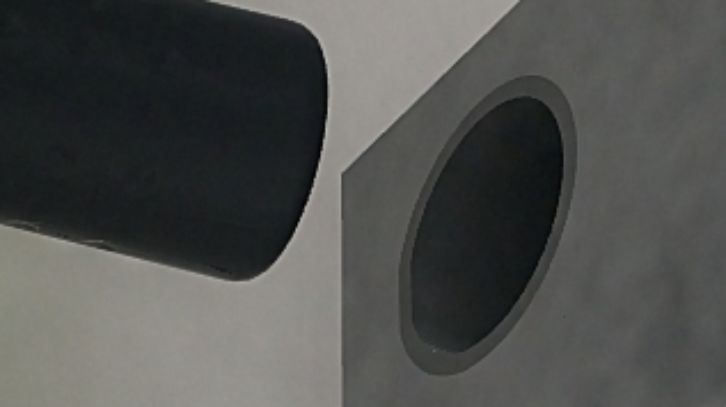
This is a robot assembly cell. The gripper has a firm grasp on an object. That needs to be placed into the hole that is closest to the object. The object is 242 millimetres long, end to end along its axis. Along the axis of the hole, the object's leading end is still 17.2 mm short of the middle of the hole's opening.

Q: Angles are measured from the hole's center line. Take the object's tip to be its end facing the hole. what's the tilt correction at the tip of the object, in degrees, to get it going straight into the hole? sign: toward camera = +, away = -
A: -6°
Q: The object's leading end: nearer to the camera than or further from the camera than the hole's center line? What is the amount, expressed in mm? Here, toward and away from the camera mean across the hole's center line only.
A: further, 4.9 mm
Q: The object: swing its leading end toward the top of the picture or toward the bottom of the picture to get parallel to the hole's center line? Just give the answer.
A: down
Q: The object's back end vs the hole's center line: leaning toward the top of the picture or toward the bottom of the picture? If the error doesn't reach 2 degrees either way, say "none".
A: down
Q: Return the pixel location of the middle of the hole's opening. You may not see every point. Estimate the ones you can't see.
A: (483, 224)
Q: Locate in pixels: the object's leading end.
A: (284, 156)
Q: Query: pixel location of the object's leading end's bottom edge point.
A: (252, 284)
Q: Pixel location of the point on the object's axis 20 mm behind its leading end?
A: (52, 100)
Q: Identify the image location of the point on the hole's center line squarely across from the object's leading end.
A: (310, 157)
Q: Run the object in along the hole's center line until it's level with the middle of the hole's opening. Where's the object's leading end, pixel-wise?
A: (456, 223)
